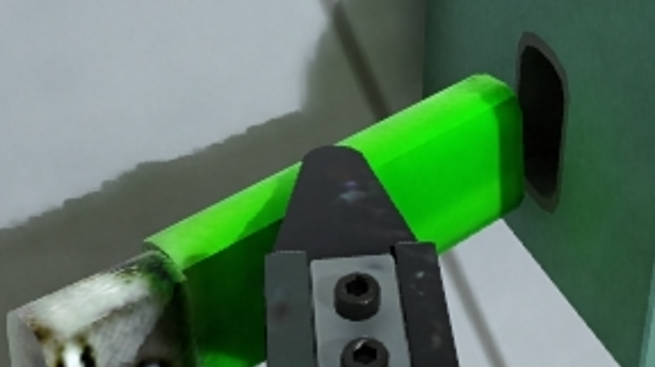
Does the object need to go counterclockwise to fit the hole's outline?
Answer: No
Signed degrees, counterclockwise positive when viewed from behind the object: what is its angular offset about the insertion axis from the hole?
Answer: +6
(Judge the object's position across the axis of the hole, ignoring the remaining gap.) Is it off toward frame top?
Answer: No
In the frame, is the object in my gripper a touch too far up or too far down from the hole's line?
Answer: down
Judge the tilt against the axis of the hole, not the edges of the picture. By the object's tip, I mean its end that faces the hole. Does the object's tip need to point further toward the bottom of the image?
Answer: Yes
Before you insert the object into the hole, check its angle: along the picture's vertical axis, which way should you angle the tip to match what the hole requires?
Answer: Down
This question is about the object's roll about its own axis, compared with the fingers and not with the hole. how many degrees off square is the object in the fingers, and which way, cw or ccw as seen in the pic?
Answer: 8° ccw
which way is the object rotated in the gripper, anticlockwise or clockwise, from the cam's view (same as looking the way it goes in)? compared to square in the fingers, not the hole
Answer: anticlockwise
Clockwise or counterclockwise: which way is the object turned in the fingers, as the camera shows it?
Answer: counterclockwise
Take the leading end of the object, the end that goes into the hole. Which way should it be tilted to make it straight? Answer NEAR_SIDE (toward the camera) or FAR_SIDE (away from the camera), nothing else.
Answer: NEAR_SIDE
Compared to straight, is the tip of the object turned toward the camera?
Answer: No
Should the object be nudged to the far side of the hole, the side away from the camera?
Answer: No
